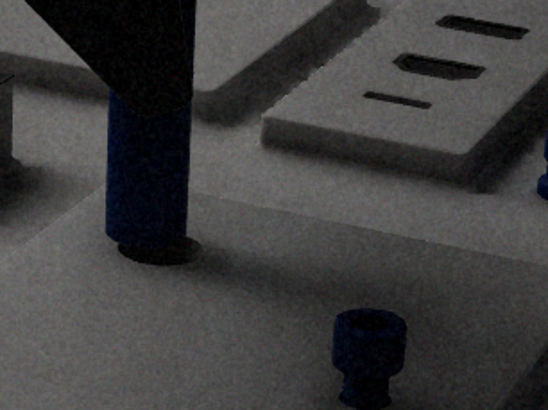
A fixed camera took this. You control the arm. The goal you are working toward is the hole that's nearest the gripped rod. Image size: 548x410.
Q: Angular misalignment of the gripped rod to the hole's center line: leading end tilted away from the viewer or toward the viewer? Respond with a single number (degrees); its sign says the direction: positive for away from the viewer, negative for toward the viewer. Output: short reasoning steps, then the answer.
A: If it were straight, the gripped rod would be seen about 67° from end-on
It's seen about 67° from end-on
Its upper end leans 67 - 67 = 0°
So: 0
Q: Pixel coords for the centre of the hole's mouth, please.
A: [161, 248]
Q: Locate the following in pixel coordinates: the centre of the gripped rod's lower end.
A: [145, 233]
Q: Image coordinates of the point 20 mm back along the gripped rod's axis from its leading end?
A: [149, 138]
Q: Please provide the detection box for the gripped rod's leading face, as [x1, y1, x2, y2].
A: [104, 217, 186, 249]
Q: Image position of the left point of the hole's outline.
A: [118, 246]
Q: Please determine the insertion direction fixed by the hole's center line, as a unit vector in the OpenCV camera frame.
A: [-0.07, 0.91, 0.40]
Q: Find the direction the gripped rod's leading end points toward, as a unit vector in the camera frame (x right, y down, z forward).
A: [-0.06, 0.91, 0.41]
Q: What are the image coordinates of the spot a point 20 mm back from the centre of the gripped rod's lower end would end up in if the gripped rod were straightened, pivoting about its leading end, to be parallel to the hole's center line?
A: [150, 137]
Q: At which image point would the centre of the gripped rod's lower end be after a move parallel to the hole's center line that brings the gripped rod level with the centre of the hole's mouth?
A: [145, 246]
